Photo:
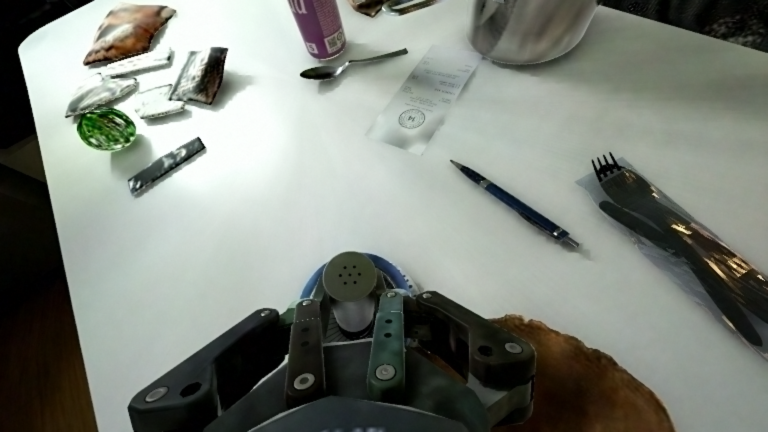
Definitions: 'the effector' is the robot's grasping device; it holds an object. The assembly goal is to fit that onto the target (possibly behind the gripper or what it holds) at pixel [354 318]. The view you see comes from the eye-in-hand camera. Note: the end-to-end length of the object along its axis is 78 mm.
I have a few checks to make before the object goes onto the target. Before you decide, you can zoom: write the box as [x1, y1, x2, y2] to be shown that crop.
[290, 240, 440, 390]
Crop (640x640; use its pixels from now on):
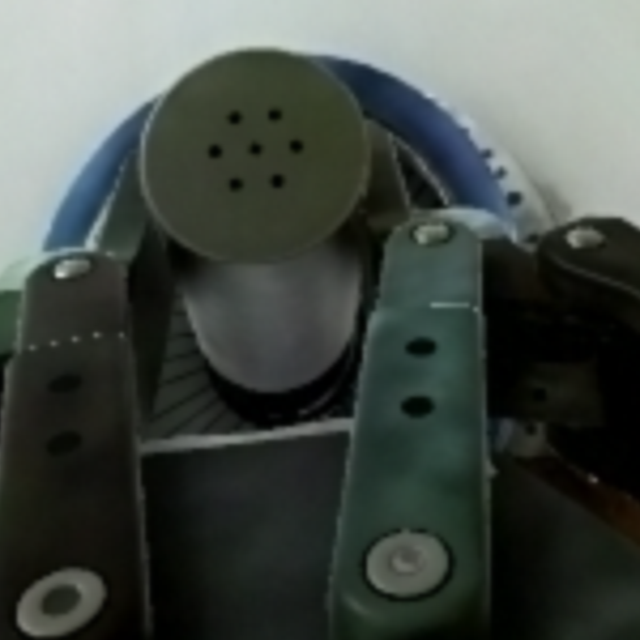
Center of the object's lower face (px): [275, 304]
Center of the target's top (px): [276, 333]
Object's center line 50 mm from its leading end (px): [264, 218]
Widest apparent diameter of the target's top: 164 px
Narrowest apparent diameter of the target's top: 146 px
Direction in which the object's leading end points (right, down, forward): [-0.06, 0.57, 0.82]
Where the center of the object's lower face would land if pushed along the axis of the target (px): [281, 307]
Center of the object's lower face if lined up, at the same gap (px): [269, 330]
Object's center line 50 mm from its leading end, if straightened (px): [194, 262]

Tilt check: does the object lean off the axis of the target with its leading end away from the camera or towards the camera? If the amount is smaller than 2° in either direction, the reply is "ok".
Away

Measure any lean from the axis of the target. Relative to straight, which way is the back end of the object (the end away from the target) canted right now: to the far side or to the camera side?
Camera side

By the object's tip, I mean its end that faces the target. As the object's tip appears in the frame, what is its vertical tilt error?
Tip tilted down
